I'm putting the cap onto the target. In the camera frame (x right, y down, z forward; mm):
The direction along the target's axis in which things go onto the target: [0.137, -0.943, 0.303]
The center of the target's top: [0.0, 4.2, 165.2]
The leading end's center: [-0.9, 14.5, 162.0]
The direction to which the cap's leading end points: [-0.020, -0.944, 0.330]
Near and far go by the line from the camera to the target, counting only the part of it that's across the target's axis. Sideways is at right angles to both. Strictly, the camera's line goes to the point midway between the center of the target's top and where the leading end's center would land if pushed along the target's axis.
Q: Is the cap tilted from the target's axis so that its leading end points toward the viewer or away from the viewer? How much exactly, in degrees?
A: 2° away
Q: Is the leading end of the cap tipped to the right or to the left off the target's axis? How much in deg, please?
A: 9° left
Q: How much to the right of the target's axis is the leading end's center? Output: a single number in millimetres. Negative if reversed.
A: 0.6
